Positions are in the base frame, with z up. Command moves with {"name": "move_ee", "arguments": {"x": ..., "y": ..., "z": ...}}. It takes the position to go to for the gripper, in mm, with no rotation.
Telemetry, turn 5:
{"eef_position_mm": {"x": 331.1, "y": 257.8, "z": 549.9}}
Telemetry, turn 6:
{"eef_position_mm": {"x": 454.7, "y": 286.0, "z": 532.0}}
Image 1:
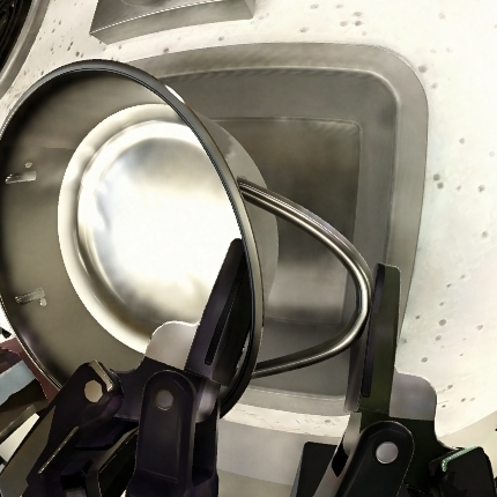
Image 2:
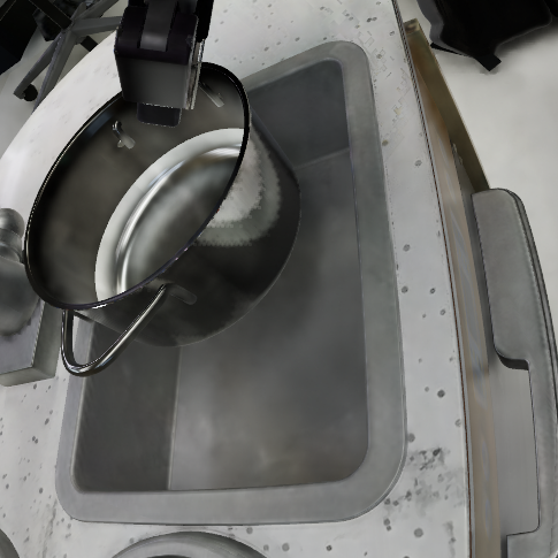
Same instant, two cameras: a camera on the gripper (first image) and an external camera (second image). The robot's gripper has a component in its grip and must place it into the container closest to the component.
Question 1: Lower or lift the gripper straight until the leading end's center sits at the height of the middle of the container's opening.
{"name": "move_ee", "arguments": {"x": 454.7, "y": 286.0, "z": 528.1}}
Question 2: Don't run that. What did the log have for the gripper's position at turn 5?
{"x": 331.1, "y": 257.8, "z": 549.9}
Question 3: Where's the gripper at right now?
{"x": 454.7, "y": 286.0, "z": 532.0}
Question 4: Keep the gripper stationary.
{"name": "move_ee", "arguments": {"x": 454.7, "y": 286.0, "z": 532.0}}
